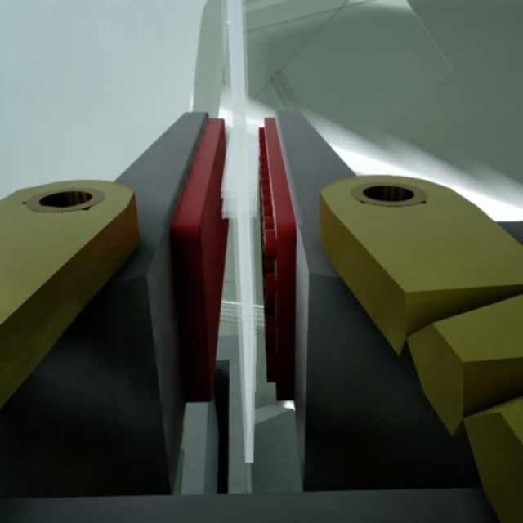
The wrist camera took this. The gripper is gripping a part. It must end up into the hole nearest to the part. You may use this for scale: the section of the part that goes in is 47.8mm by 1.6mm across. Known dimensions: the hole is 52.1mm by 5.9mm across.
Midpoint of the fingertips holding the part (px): (242, 176)
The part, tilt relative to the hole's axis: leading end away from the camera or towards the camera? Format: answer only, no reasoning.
Towards
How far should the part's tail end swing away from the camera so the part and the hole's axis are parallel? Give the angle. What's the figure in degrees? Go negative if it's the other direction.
-11
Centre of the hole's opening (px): (217, 433)
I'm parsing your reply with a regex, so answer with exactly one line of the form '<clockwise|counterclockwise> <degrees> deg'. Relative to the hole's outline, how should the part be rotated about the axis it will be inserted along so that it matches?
counterclockwise 2 deg
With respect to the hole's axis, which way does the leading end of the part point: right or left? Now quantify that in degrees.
1° left
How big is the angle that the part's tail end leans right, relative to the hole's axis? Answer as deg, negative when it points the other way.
1
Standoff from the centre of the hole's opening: 20.1 mm
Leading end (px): (252, 389)
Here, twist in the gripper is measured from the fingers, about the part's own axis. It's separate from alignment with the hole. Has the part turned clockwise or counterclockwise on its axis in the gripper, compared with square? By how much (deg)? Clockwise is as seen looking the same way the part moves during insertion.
1° clockwise
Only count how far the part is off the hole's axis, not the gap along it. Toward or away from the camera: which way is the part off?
Toward the camera
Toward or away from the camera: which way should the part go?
Away from the camera
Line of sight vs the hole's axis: 36°
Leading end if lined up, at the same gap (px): (211, 382)
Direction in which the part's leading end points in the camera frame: [0.03, 0.90, 0.44]
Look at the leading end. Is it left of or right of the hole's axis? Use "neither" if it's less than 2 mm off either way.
Right
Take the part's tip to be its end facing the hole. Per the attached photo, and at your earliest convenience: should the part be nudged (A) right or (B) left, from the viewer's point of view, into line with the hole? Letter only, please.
B
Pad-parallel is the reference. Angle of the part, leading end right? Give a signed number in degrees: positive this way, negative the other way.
1
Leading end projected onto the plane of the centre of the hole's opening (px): (255, 439)
